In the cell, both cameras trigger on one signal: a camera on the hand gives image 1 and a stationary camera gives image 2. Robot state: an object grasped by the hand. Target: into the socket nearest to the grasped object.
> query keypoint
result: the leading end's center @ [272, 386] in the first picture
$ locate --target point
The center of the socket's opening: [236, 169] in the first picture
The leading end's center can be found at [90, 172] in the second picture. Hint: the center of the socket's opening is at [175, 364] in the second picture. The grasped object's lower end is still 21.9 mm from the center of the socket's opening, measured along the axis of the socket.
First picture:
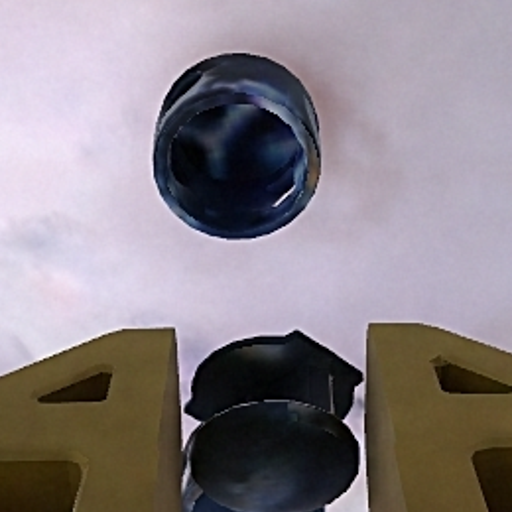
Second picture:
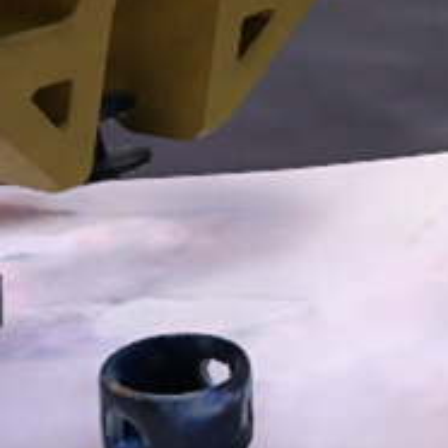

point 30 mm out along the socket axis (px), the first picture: [227, 362]
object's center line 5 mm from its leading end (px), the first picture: [273, 440]
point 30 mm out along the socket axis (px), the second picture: [163, 113]
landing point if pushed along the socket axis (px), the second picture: [101, 352]
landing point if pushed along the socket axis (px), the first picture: [270, 244]
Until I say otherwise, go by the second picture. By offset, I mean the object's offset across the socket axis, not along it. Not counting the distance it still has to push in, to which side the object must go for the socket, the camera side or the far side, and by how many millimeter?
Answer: To the camera side, 4.5 mm.
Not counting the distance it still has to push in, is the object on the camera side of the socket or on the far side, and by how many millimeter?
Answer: On the far side, 4.5 mm.
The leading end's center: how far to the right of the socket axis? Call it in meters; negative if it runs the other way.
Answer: -0.0077
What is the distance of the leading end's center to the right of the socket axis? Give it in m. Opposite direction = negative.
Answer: -0.0077
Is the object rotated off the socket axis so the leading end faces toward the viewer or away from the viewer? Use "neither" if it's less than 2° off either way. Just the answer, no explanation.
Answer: toward
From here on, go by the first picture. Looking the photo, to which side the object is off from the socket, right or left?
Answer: Right
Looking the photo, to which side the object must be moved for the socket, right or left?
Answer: Left
